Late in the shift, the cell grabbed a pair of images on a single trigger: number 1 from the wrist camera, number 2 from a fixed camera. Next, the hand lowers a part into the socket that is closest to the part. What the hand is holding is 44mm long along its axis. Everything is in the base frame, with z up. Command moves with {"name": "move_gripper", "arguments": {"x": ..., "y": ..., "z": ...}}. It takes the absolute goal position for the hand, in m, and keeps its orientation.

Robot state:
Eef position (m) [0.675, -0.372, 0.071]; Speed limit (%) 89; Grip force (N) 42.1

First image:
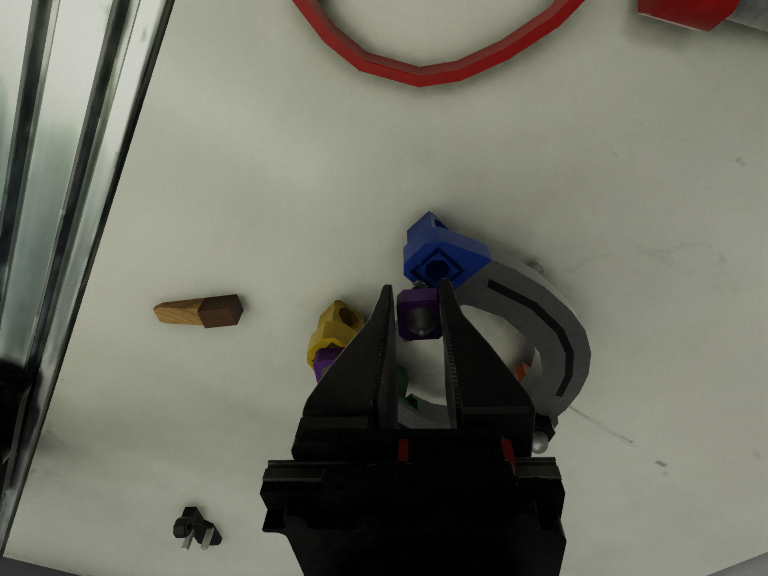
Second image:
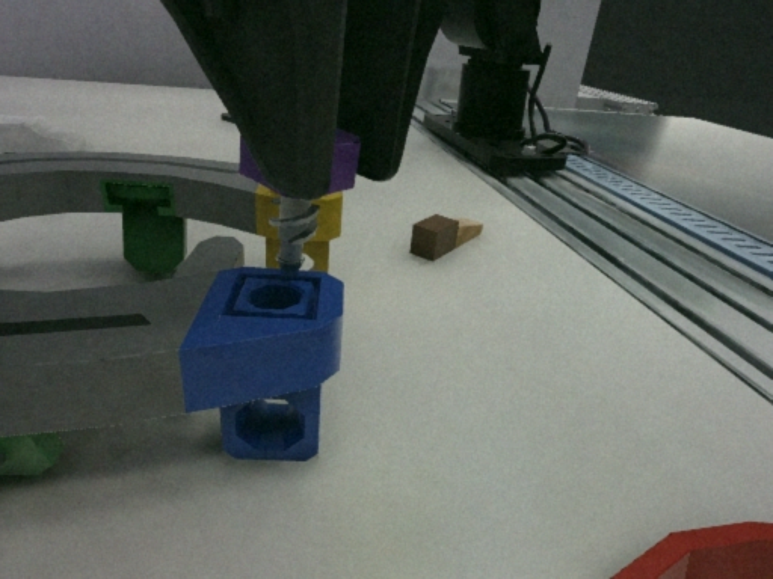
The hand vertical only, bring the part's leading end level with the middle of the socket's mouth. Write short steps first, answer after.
Now at [0.675, -0.372, 0.071]
Move by [0.000, 0.000, -0.002]
x: 0.675 + 0.000 = 0.675
y: -0.372 + 0.000 = -0.372
z: 0.071 - 0.002 = 0.069
Answer: {"name": "move_gripper", "arguments": {"x": 0.675, "y": -0.372, "z": 0.069}}

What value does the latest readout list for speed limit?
89%
